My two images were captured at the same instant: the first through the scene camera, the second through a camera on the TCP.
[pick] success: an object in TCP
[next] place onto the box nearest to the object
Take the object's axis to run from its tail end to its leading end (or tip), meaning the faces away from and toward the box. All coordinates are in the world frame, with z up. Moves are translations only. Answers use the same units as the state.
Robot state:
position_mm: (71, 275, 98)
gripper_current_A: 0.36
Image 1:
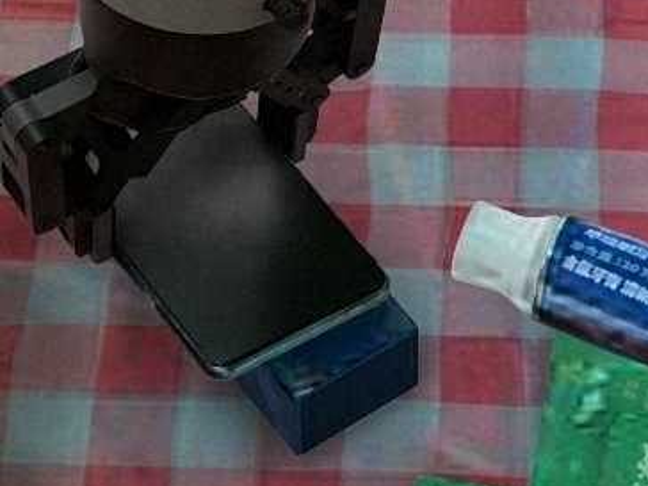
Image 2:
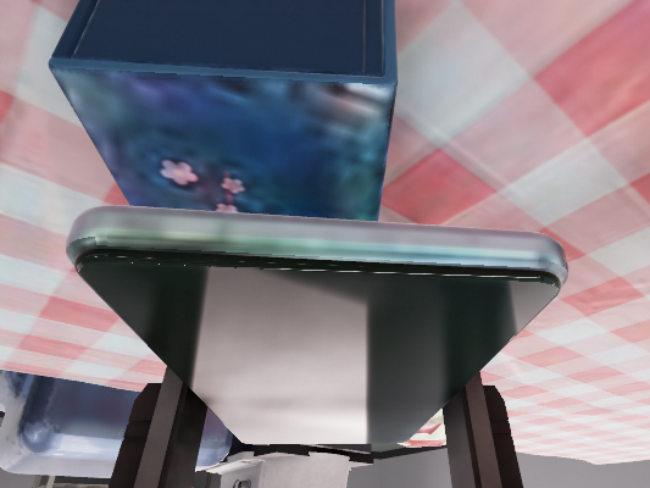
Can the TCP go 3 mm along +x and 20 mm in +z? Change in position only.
(3, 0, 20)
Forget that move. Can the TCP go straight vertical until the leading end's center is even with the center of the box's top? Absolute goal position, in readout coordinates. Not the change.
(71, 275, 77)
